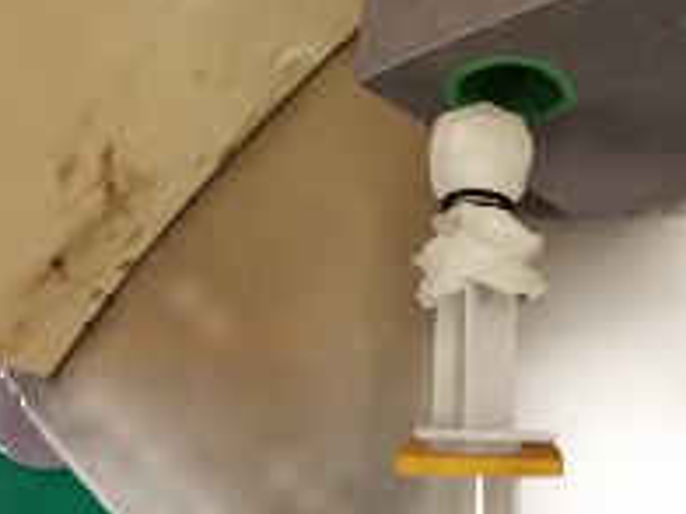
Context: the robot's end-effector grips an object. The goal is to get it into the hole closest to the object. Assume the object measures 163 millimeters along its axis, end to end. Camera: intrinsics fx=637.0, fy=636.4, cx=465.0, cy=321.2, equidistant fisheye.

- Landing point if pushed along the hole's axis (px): x=482, y=98
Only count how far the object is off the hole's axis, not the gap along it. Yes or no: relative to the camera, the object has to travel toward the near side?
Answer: Yes
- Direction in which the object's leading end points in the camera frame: [0.02, -0.98, 0.20]
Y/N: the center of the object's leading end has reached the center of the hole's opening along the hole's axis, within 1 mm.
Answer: No
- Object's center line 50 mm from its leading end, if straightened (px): x=477, y=378
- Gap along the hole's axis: 4 mm
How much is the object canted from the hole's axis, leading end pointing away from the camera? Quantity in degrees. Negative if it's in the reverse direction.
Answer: 0
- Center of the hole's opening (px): x=510, y=93
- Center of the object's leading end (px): x=482, y=115
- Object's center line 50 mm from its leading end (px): x=477, y=378
